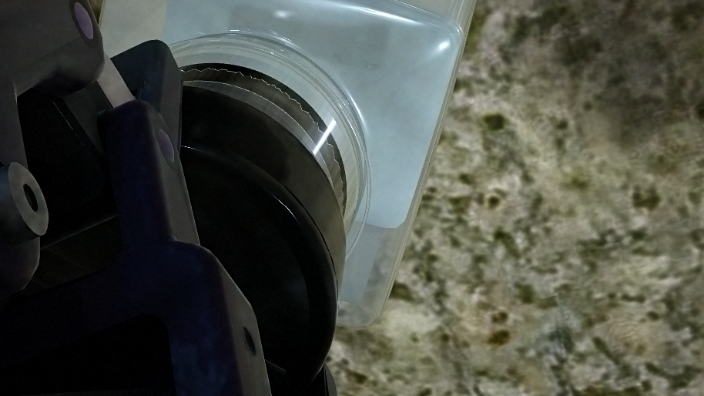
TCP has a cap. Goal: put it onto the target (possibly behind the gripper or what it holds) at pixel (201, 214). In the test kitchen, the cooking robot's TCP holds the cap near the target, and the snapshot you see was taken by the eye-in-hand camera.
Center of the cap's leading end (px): (179, 235)
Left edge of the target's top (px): (73, 200)
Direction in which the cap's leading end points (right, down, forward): [0.16, -0.45, 0.88]
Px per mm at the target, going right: 5.4
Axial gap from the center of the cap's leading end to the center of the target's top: 17.5 mm
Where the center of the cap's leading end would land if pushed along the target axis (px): (207, 193)
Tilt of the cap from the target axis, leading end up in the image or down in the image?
Up
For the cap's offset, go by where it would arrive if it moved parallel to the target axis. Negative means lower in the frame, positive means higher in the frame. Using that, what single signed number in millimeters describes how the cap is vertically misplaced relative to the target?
+4.3 mm
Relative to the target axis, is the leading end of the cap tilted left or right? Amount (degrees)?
Left, 5.3 degrees
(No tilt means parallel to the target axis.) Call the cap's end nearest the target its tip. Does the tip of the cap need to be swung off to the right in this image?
Yes.
